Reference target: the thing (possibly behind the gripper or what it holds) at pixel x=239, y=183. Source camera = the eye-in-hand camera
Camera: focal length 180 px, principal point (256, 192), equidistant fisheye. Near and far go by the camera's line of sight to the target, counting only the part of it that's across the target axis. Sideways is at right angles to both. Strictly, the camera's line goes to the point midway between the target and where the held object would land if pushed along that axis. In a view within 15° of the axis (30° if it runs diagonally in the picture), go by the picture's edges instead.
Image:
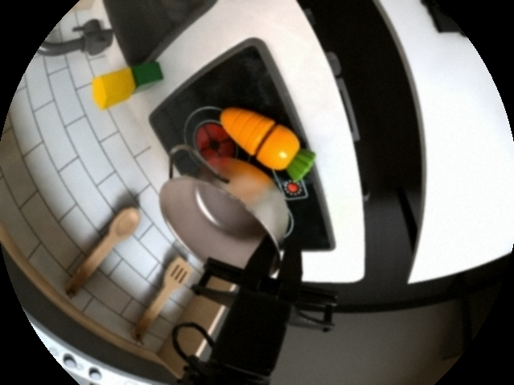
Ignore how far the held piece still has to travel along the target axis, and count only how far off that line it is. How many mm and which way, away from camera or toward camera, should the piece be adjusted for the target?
16.3 mm away from the camera.

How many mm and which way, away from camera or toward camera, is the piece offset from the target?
16.3 mm toward the camera.

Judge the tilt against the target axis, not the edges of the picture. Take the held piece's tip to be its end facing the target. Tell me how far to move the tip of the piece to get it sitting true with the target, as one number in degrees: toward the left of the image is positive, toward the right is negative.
2.9°

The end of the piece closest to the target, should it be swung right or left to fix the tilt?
It should be swung left.

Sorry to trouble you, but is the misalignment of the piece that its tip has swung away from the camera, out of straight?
Yes

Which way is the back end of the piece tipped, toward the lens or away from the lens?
Toward the lens

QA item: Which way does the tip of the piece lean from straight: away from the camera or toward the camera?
The tip leans 2.5° away from the camera.

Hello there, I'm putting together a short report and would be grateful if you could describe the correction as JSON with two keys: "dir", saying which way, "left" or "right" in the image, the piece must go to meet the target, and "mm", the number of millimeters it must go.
{"dir": "left", "mm": 13.0}

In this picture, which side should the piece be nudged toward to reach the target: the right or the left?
It should be nudged toward the left.
